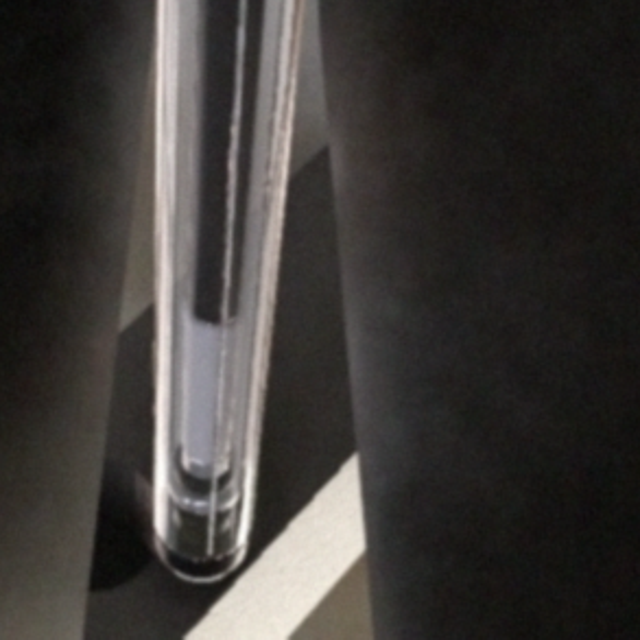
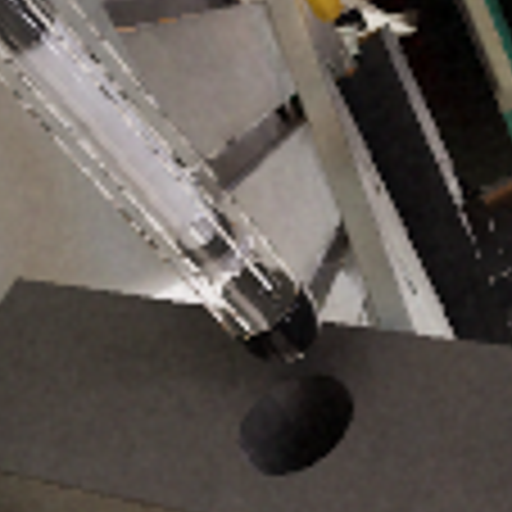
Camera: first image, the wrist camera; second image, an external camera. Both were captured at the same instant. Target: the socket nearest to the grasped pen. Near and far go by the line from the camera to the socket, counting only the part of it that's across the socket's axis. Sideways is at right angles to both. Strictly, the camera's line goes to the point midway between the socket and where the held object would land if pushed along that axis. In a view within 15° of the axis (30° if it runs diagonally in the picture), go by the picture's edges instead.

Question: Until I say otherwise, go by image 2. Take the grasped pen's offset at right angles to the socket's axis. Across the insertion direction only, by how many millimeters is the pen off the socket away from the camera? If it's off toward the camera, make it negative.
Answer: +8.9 mm
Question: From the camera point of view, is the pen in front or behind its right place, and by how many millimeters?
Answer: Behind, 8.9 mm
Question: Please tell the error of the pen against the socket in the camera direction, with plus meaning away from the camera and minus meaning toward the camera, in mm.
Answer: +8.9 mm
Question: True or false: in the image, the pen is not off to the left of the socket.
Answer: True
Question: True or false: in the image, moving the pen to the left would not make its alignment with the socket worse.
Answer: True
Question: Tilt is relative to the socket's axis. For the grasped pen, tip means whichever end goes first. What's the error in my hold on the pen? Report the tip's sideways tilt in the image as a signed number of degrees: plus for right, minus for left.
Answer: 5°
